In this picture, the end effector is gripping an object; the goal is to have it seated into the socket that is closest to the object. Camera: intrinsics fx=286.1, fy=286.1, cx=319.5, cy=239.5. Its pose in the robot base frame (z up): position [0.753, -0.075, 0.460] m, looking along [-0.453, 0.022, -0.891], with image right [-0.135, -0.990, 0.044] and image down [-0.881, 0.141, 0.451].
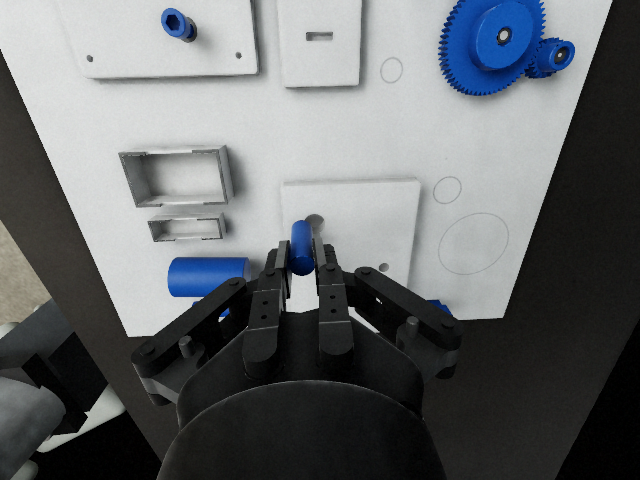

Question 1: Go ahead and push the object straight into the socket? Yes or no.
No. Tilt the object's tail end 4 degrees closer to the camera, pivoting on its leading end. Move the object 10.1 mm right and 2.7 mm closer to the camera. Then guide it straight in.
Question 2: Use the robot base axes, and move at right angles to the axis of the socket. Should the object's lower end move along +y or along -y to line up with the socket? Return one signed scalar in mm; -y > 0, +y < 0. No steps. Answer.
10.4
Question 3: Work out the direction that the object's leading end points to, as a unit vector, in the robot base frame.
[0.08, 0.00, -1.00]
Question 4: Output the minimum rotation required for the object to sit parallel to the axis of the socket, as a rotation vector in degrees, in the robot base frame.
[0, 4, 0]
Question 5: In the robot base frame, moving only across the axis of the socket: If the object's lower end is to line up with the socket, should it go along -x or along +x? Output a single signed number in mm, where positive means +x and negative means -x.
1.3
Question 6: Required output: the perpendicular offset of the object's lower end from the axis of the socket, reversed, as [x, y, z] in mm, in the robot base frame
[1.3, -10.4, 0.0]
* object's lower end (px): (301, 229)
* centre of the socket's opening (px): (314, 224)
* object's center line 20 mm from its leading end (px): (301, 242)
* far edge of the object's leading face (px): (302, 237)
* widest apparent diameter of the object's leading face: 21 px
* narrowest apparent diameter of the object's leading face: 18 px
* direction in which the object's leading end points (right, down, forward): [-0.06, -0.52, 0.85]
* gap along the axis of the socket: 2.9 mm
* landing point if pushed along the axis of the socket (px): (301, 227)
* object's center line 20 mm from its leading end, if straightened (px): (301, 240)
